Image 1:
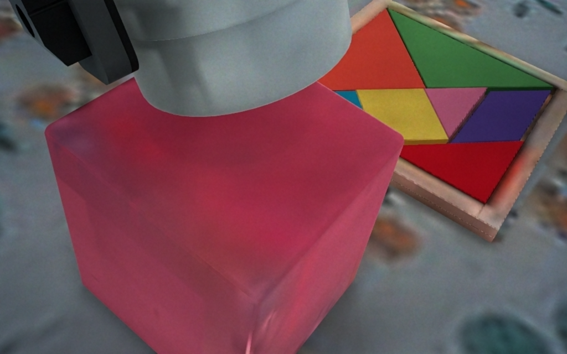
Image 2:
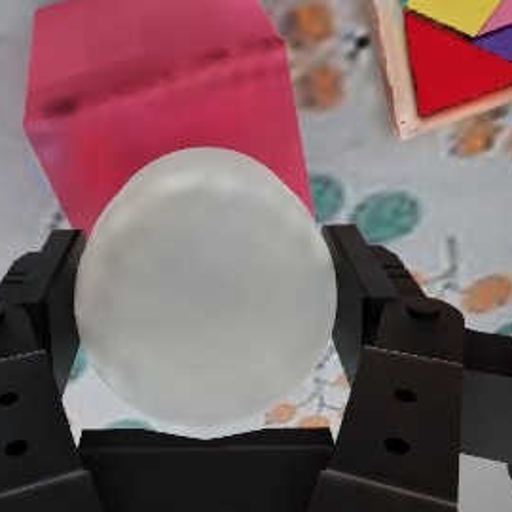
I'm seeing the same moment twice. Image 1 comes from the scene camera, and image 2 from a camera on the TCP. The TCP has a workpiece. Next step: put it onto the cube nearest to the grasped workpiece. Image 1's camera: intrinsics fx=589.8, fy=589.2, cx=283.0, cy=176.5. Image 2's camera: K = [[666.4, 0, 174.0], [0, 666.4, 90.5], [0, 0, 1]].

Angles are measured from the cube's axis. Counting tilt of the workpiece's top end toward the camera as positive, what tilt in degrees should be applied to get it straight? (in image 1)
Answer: 13°
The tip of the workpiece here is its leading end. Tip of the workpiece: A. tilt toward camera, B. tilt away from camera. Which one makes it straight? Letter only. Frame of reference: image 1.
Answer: B
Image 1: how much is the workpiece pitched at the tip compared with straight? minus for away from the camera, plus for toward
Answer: +13°
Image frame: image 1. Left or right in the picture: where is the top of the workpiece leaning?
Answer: Left
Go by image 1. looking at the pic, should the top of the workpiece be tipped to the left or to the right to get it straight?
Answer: right
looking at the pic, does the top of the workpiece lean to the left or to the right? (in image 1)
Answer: left
